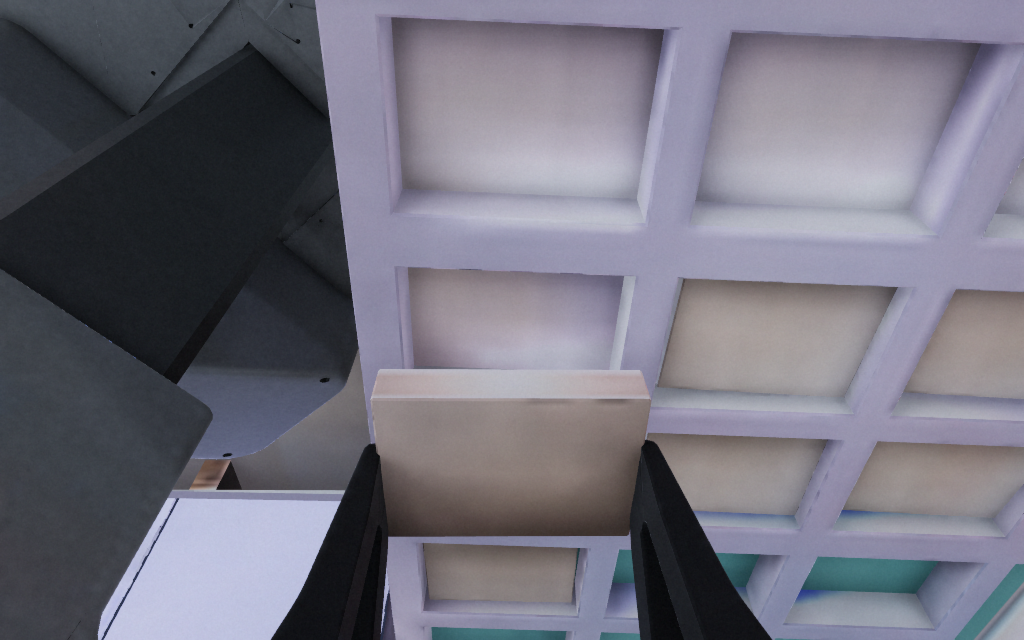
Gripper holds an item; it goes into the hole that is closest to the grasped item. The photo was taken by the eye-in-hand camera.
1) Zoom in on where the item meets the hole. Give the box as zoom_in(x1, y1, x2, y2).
zoom_in(300, 150, 770, 620)
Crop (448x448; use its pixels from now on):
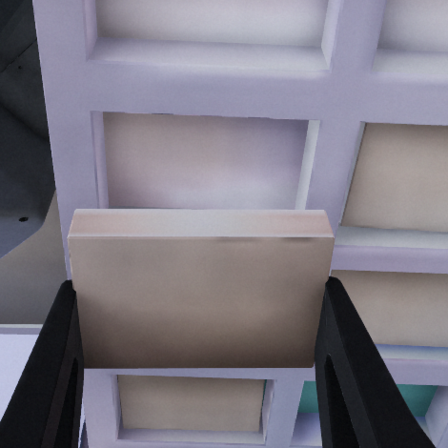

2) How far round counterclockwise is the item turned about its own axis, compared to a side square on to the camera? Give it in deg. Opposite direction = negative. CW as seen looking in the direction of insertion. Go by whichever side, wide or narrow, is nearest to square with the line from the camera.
-2.2

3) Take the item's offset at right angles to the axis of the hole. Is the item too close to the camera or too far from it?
Too far

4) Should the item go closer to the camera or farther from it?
Closer

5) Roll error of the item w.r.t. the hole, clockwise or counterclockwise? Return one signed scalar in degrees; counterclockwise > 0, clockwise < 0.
1.0

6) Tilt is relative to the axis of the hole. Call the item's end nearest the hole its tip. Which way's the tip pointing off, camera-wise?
Away from the camera.

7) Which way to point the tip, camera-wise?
Toward the camera.

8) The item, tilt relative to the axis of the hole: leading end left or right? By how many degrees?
left, 2.2 degrees

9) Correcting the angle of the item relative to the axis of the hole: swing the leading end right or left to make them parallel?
right
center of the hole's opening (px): [203, 183]
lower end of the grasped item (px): [199, 276]
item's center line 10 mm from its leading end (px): [200, 308]
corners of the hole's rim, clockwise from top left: [91, 111], [321, 120], [299, 244], [101, 236]
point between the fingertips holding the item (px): [199, 289]
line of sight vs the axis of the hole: 37.2 degrees
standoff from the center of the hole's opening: 32 mm
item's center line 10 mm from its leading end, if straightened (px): [198, 311]
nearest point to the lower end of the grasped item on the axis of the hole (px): [201, 268]
